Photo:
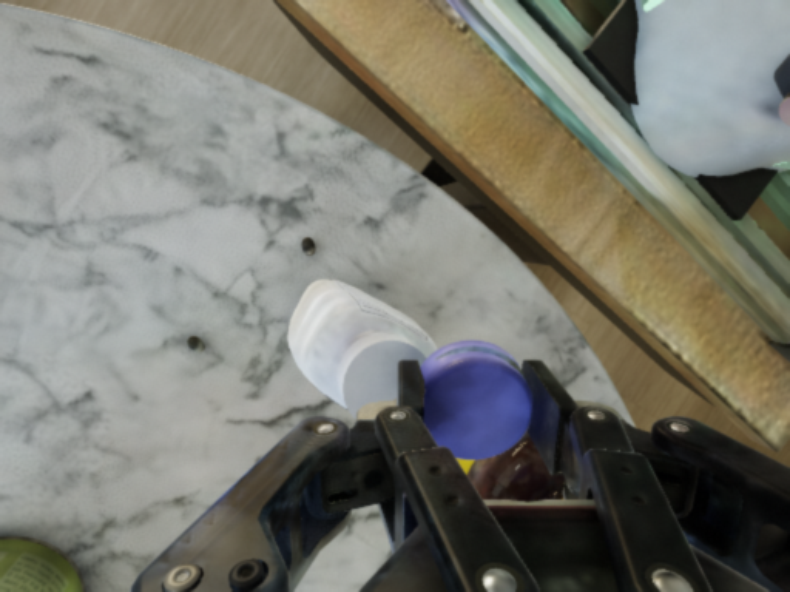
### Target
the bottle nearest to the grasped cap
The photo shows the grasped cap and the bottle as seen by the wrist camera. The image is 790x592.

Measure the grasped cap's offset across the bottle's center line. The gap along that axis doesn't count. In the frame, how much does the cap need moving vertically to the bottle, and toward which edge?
1.8 mm, toward the bottom edge
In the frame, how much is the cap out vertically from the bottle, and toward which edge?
1.8 mm, toward the top edge
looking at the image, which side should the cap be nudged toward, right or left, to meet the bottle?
left
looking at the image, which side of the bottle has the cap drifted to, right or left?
right
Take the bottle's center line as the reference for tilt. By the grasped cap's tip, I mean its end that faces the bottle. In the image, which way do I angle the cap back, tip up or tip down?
Tip down
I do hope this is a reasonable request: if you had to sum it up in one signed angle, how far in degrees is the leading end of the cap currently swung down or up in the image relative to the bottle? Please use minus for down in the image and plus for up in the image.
+15.0°
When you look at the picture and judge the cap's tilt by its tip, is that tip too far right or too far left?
The tip is too far right.
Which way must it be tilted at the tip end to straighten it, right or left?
left
